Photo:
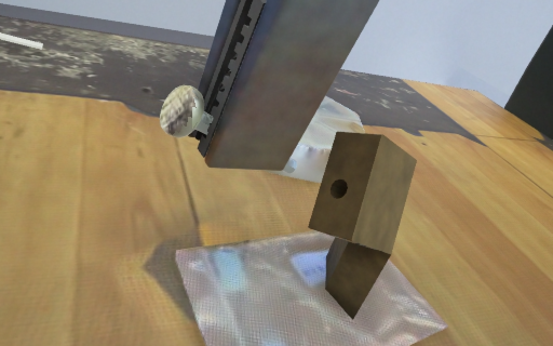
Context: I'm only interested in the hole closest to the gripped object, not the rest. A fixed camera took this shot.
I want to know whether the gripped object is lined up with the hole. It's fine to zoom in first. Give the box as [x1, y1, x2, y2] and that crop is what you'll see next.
[240, 130, 350, 240]
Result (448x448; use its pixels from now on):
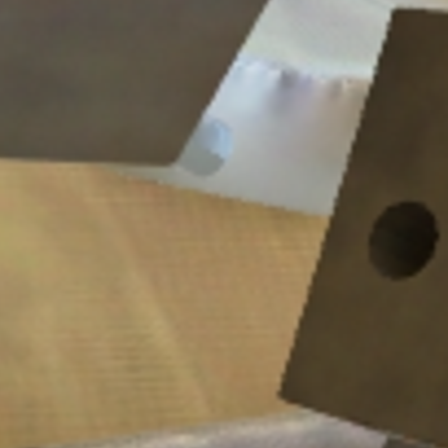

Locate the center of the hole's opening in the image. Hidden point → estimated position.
x=402, y=240

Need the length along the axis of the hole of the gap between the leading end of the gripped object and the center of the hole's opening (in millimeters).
26.4

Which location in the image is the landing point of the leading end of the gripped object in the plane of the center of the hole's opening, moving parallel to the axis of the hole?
x=402, y=242

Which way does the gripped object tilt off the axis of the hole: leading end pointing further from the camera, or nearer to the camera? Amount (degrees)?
Can't tell exactly from this view: somewhere between 8° nearer and 24° further. I'd look again from closer, or from another side.

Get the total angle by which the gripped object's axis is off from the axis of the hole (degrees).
4
